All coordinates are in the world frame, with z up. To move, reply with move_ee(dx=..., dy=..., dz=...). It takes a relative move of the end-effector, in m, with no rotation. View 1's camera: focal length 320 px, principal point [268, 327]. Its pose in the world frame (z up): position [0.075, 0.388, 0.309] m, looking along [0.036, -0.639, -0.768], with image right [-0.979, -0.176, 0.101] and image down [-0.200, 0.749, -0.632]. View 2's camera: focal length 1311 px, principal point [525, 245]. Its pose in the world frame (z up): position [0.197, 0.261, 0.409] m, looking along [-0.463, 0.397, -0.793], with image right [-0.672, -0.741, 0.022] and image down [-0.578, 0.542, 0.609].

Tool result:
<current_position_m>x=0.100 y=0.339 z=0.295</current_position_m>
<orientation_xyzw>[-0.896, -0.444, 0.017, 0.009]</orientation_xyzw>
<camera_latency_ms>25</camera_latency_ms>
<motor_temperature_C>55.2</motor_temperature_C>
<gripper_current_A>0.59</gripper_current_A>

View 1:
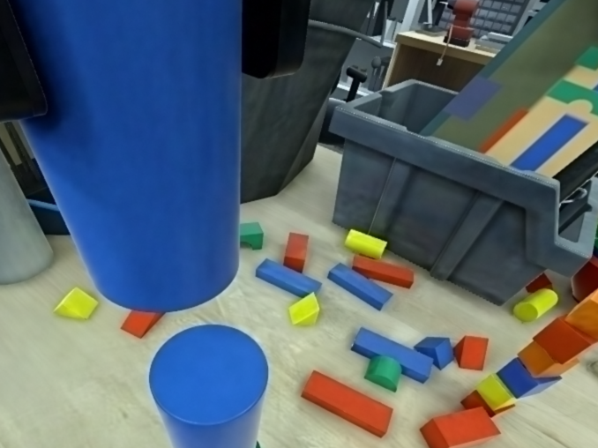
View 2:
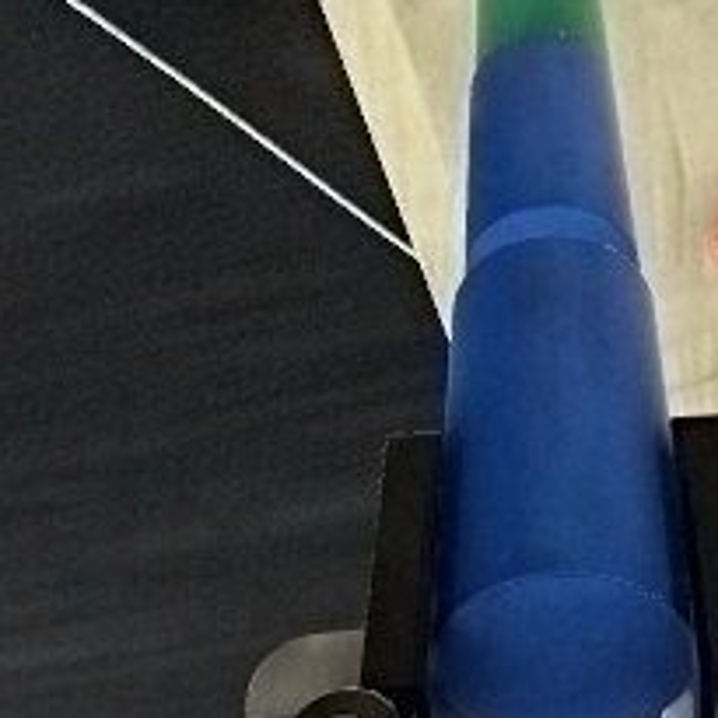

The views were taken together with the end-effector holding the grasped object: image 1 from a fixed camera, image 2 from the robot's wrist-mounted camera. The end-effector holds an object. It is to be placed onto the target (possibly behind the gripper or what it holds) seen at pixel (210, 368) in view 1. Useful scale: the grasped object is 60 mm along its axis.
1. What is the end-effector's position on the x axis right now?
0.100
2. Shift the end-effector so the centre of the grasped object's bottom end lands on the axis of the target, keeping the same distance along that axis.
move_ee(dx=-0.010, dy=0.008, dz=0.000)
